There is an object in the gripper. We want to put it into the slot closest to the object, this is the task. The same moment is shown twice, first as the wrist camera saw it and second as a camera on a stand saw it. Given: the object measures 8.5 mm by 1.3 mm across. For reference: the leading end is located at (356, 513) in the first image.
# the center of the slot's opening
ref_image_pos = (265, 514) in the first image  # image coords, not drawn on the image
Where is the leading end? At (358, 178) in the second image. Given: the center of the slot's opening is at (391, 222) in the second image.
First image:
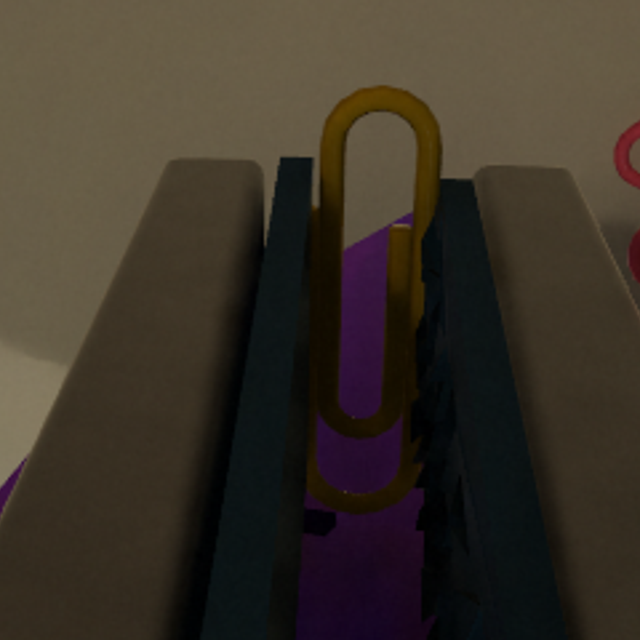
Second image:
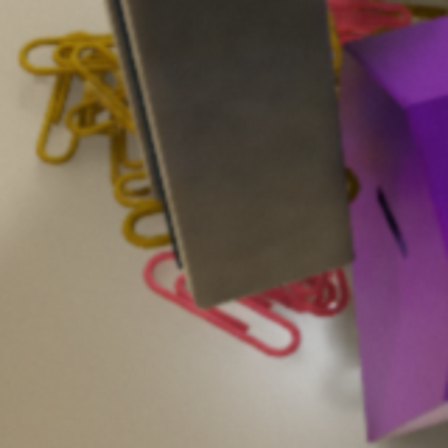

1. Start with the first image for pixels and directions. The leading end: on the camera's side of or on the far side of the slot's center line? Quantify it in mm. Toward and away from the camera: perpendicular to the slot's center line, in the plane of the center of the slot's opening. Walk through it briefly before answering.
The first image: leading end at (356, 513), slot at (265, 514)
The second image: leading end at (358, 178), slot at (391, 222)
Let g be the gap along the axis, d the offset away from the first image's camera, and s the offset to the right in the first image
s ≈ 6.2 mm
In the first image it looks -0.1 mm out along the axis: 0.83 g + 0.55 d - 0.02 s = -0.1
In the second image it looks -6.3 mm across the axis (down is positive): 0.72 d - 0.69 s = -6.3
Solving: g = 1.9 mm, d = -2.8 mm
So: camera's side, 2.8 mm
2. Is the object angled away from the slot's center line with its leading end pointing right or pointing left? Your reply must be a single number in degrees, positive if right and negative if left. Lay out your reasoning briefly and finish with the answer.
Leading end at (356, 513)
20 mm back along its center line: (365, 239)
If it were straight, that would be at (362, 236)
The difference has a component of 3.3 px right
At about 16.65 px/mm, that's 3.3 / 16.65 = 0.2 mm
Its tail end leans asin(0.2 / 20) = 1° that way, so its leading end points left
So: -1
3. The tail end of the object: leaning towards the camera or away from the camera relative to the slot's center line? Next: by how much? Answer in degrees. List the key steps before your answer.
If it were straight, the object would be seen about 56° from end-on
It's seen about 55° from end-on
Its tail end leans 56 - 55 = 1° towards the camera, so its leading end points away from the camera
So: towards, 1 deg
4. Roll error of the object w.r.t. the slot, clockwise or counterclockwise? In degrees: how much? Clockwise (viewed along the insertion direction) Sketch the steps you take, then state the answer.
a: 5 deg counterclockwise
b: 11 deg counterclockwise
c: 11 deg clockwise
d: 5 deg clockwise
Across its leading end, its midline runs from (308, 511) to (403, 516)
Matched to the slot, that would run from (310, 506) to (402, 521)
So it's rolled about 11° counterclockwise
So: b
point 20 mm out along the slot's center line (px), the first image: (261, 247)
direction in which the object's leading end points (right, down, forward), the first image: [-0.01, 0.85, 0.52]
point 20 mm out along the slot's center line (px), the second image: (233, 266)
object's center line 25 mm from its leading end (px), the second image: (160, 228)
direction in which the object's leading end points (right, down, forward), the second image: [0.95, -0.24, 0.18]
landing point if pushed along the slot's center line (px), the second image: (373, 174)
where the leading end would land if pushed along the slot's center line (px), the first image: (355, 537)
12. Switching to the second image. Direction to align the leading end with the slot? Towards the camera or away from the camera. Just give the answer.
towards
